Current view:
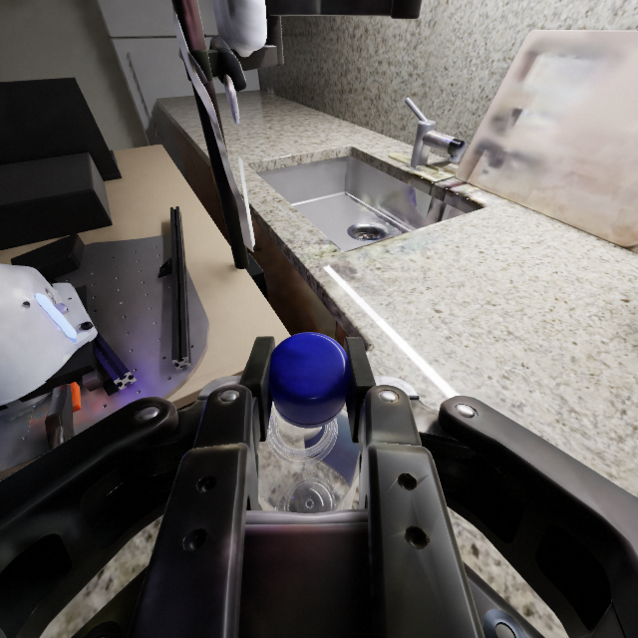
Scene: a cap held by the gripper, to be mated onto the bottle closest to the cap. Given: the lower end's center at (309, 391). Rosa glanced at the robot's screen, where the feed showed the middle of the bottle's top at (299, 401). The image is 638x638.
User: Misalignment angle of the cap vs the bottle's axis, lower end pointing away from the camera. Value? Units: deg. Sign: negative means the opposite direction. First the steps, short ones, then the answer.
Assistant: Lower end at (309, 391)
20 mm back along its center line: (308, 366)
If it were straight, that would be at (308, 362)
The difference has a component of 4.1 px nearer to the camera
At about 2.23 px/mm, that's 4.1 / 2.23 = 1.8 mm
Its top leans asin(1.8 / 20) = 5° that way, so its lower end points further from the camera
So: 5
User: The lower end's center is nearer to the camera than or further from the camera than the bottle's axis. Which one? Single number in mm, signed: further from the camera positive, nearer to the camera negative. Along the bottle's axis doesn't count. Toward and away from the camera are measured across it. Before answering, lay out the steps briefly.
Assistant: Lower end at (309, 391), bottle at (299, 401)
Gap along the axis ≈ 8.1 mm
Pushed straight on, it lands at (310, 401)
Its miss has a component of 1.4 px nearer to the camera
Scale that way ≈ 2.07 px/mm
Offset = 1.4 / 2.07 = 0.7 mm
So: -0.7
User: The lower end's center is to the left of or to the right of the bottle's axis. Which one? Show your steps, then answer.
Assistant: Lower end at (309, 391), bottle at (299, 401)
Gap along the axis ≈ 8.1 mm
Pushed straight on, it lands at (310, 401)
Its miss has a component of 10.9 px to the right
Scale that way ≈ 2.3 px/mm
Offset = 10.9 / 2.3 = 4.7 mm
So: Right
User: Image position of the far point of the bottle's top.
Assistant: (297, 376)
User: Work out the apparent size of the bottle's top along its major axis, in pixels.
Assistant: 58
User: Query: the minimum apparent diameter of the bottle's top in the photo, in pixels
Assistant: 52
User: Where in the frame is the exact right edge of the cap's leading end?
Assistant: (346, 388)
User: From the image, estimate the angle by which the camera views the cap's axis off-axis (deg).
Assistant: 26
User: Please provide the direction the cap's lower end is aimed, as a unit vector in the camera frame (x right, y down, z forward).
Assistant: [0.00, 0.64, 0.77]
